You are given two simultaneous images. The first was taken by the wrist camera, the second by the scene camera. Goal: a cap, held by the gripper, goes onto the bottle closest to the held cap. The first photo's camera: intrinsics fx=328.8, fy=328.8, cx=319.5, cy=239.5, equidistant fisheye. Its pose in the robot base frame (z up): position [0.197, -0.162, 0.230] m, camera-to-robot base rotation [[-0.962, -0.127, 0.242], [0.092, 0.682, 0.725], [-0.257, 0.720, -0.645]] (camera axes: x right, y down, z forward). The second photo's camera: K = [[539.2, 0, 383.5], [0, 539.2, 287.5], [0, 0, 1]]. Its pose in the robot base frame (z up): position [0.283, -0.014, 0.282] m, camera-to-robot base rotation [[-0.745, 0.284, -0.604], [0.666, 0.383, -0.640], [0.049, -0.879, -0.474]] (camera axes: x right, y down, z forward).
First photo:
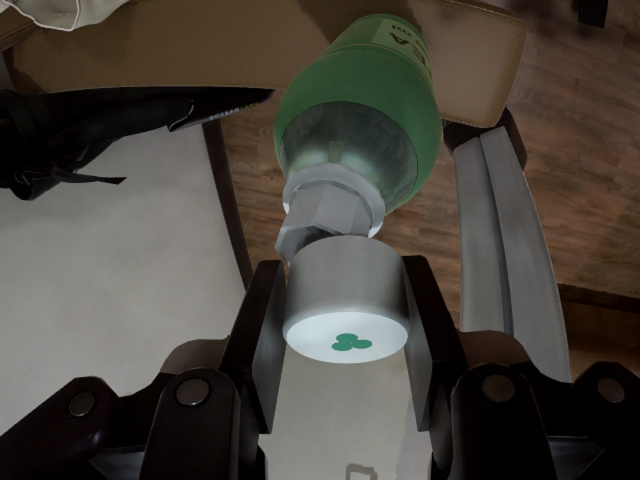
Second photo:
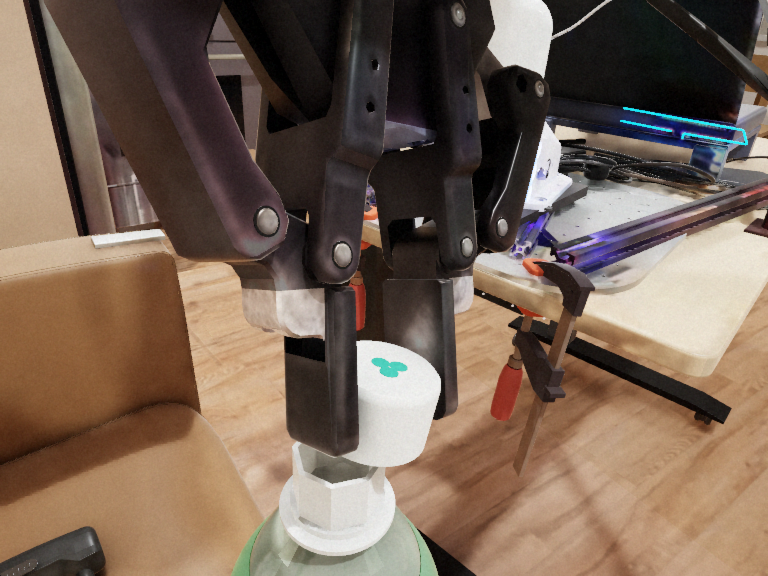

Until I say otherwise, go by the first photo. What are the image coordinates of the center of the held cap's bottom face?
[347, 275]

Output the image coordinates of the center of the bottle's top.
[317, 254]

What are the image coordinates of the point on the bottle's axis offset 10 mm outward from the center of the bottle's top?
[306, 284]

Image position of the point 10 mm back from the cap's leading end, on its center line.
[347, 308]

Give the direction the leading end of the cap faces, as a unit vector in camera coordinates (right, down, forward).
[0.04, -0.73, 0.68]

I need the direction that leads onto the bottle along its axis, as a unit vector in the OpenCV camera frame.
[0.26, -0.72, 0.64]

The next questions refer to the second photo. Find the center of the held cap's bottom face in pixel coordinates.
[370, 428]

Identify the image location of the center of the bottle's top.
[339, 450]

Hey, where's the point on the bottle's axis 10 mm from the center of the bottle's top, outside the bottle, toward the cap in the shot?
[339, 421]

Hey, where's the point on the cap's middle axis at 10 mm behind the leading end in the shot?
[378, 396]

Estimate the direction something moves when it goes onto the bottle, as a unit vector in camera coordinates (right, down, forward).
[-0.05, 0.88, 0.47]

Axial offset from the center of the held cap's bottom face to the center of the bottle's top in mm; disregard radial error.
3.8 mm

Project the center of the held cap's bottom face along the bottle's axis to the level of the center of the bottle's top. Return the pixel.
[369, 439]

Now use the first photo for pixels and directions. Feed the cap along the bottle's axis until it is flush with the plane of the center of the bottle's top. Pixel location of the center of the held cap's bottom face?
[349, 263]

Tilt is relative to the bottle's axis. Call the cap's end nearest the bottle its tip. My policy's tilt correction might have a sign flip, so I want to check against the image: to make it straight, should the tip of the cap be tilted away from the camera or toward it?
The tip should be tilted toward the camera.

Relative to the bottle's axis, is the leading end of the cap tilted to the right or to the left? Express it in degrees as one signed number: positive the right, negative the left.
-12

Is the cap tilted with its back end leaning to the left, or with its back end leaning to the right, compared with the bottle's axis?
right
